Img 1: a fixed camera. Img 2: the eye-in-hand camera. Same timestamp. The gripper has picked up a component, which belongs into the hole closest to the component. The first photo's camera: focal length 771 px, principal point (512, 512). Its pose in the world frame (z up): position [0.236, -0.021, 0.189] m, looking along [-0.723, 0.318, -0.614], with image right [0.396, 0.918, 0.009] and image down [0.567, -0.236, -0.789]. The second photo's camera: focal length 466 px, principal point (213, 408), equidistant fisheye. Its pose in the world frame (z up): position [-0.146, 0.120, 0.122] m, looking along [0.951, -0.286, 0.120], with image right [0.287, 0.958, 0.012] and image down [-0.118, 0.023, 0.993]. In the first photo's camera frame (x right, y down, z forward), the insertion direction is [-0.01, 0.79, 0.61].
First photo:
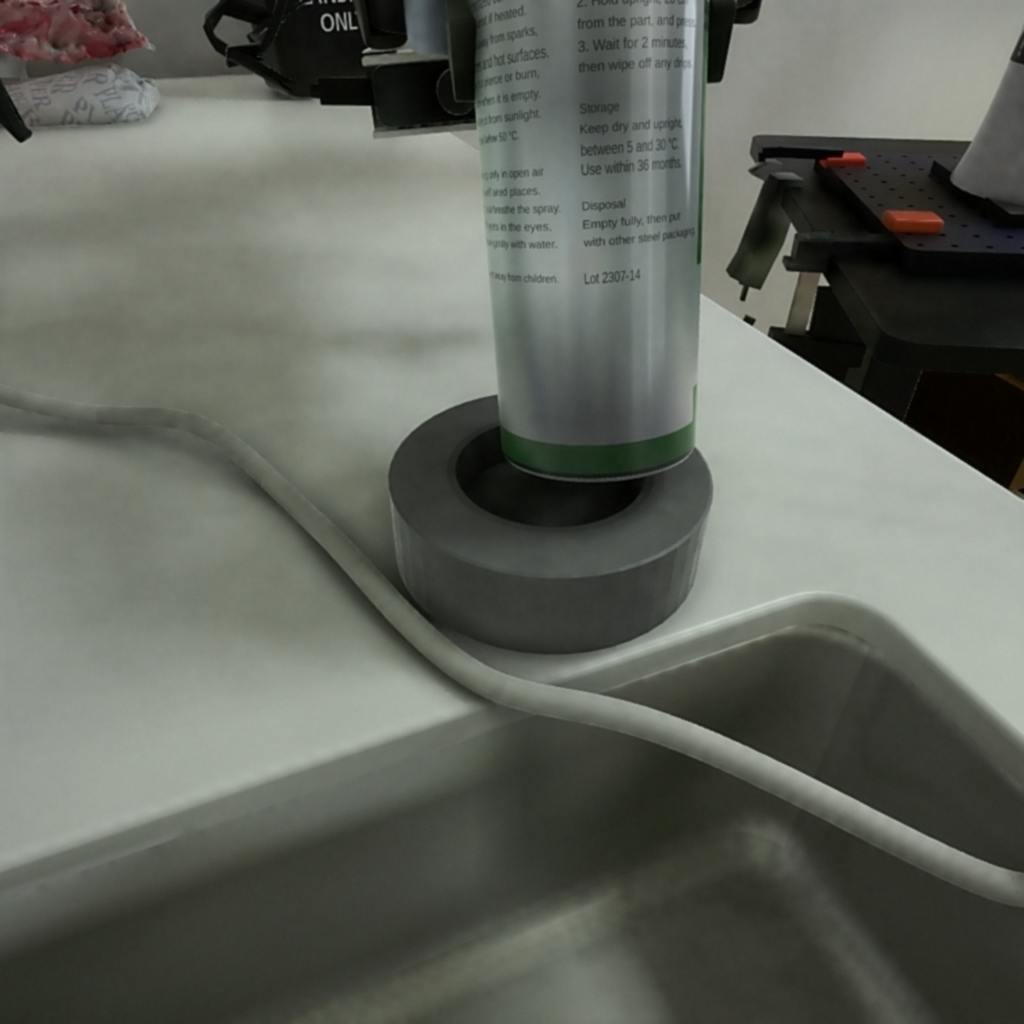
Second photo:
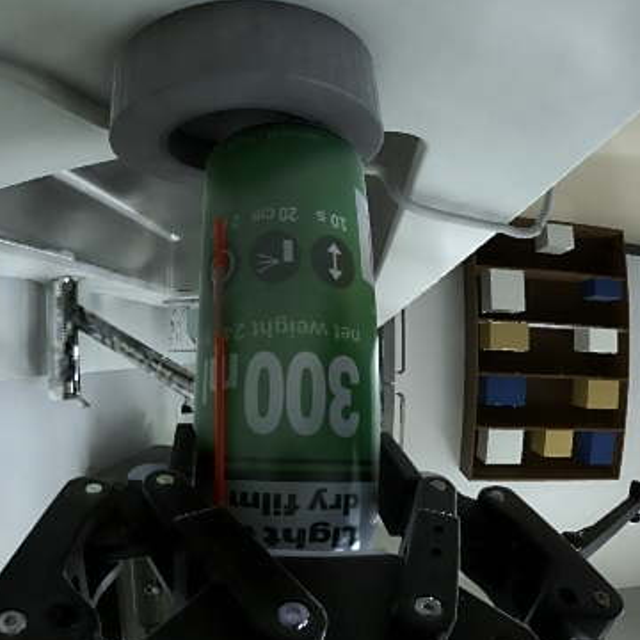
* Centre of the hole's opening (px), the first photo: (550, 467)

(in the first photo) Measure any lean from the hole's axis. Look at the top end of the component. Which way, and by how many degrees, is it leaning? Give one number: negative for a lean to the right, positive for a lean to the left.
+6°
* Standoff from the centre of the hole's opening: 0.86 cm
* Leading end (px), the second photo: (284, 167)

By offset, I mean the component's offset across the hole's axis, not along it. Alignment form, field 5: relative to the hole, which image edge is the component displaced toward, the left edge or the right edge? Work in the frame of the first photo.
Right edge
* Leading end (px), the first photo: (597, 449)
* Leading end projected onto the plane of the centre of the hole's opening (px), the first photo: (595, 470)
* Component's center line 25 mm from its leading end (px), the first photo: (595, 378)
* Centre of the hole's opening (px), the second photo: (246, 145)
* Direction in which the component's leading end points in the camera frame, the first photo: [0.07, 0.91, 0.41]

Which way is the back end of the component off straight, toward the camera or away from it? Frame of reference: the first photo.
Away from the camera, by 13°.

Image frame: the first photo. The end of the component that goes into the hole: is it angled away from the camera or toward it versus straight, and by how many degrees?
Toward the camera, 13°
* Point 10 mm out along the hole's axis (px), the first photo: (551, 443)
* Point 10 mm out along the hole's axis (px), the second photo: (247, 166)
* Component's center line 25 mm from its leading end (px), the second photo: (285, 216)
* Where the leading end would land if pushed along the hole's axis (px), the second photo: (283, 149)
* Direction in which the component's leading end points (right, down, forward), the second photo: [0.04, -0.99, 0.13]
